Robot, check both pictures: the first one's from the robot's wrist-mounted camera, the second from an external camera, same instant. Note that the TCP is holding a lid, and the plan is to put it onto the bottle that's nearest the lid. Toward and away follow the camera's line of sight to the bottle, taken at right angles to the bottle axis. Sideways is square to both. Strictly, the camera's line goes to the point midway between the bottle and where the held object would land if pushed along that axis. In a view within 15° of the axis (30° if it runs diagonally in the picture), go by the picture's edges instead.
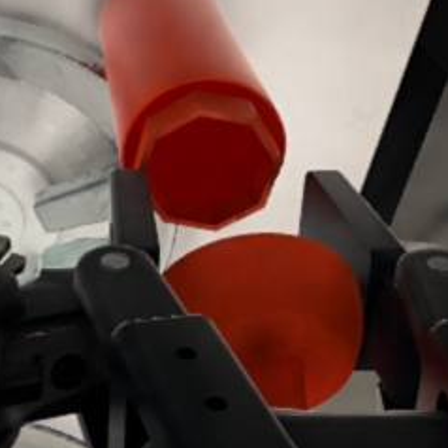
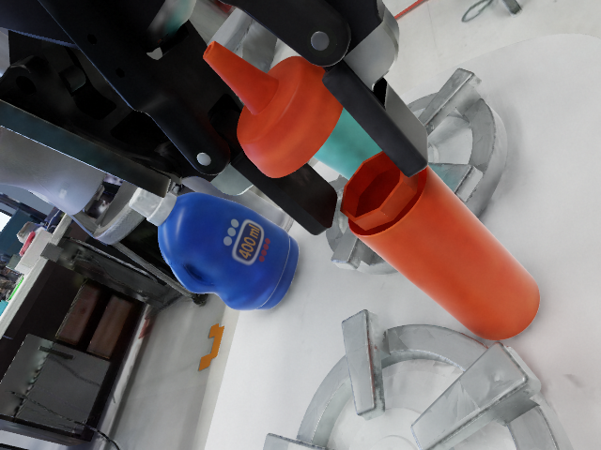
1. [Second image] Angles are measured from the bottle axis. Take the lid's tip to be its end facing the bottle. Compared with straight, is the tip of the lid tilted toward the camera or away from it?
The tip is tilted 7° away from the camera.
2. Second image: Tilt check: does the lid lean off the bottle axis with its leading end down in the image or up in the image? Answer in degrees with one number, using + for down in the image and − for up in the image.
-2
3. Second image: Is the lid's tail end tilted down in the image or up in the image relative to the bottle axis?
Down
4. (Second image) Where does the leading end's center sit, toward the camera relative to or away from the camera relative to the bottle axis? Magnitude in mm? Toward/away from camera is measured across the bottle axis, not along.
5 mm toward
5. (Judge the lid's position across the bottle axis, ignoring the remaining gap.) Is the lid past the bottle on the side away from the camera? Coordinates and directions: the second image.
No
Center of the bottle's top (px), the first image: [207, 173]
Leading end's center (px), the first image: [249, 307]
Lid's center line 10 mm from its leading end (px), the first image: [260, 356]
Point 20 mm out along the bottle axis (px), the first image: [221, 233]
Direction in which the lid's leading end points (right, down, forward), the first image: [0.01, -0.61, 0.79]
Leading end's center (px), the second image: [300, 124]
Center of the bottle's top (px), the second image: [370, 184]
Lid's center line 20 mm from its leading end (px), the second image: [245, 84]
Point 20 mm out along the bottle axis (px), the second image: [329, 150]
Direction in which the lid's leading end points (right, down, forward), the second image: [0.73, 0.40, 0.56]
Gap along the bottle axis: 35 mm
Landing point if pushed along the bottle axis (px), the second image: [378, 188]
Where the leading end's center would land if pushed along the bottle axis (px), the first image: [220, 190]
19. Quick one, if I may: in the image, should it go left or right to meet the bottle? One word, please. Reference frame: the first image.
left
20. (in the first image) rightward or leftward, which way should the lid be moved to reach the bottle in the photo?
leftward
